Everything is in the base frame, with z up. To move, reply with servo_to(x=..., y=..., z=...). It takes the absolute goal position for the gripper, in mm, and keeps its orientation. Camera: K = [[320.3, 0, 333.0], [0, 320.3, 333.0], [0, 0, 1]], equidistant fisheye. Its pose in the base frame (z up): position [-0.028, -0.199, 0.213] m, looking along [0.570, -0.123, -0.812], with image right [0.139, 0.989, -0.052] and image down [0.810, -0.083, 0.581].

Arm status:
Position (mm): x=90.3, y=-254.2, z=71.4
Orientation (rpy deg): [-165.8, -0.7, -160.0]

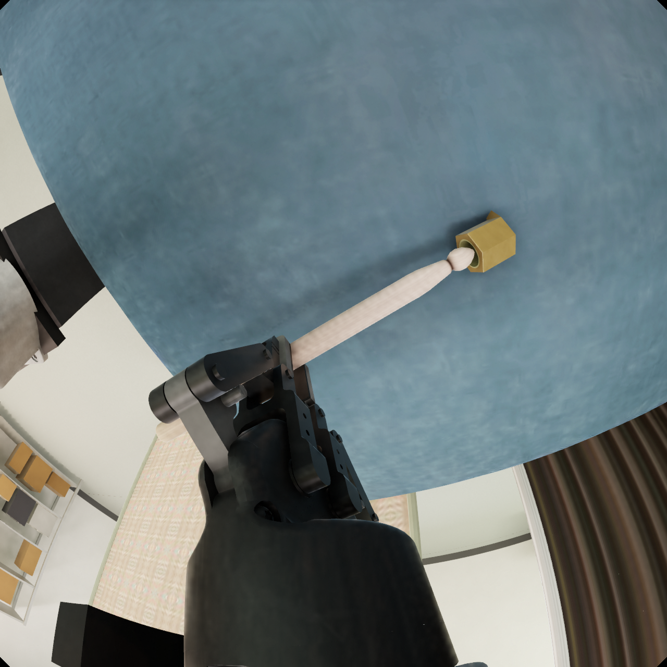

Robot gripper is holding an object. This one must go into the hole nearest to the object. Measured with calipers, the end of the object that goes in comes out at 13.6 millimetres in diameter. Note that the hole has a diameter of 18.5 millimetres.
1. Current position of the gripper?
x=90.3, y=-254.2, z=71.4

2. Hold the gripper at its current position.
servo_to(x=90.3, y=-254.2, z=71.4)
